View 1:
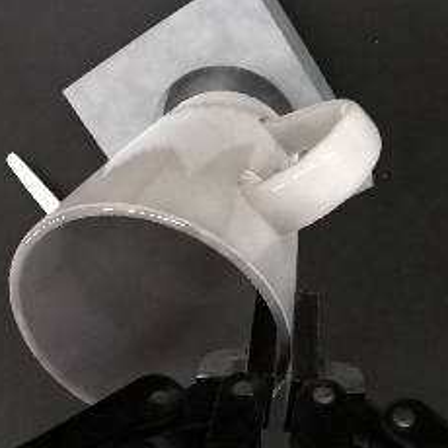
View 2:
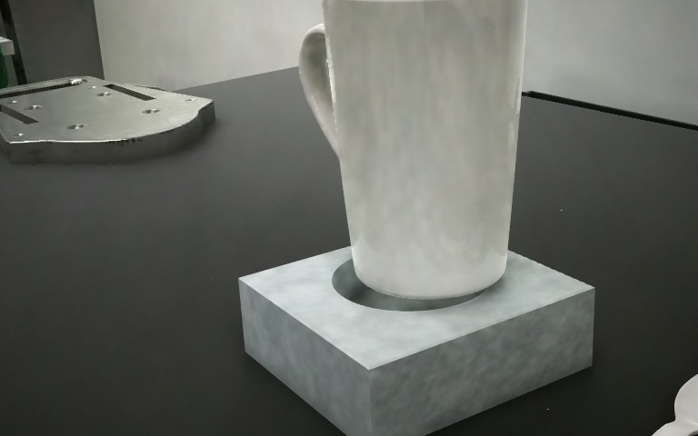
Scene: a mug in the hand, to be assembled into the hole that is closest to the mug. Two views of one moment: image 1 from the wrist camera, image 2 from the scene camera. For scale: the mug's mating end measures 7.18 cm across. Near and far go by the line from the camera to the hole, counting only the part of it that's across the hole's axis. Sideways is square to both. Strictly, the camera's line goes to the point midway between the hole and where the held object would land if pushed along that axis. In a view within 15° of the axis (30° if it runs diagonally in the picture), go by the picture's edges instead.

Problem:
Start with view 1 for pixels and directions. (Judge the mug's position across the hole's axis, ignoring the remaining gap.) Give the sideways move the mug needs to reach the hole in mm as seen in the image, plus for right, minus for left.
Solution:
-4.8 mm
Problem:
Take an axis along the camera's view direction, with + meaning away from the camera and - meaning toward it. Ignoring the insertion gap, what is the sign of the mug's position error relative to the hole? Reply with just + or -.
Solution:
+
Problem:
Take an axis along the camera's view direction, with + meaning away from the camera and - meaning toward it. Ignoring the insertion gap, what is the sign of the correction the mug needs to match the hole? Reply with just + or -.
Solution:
-
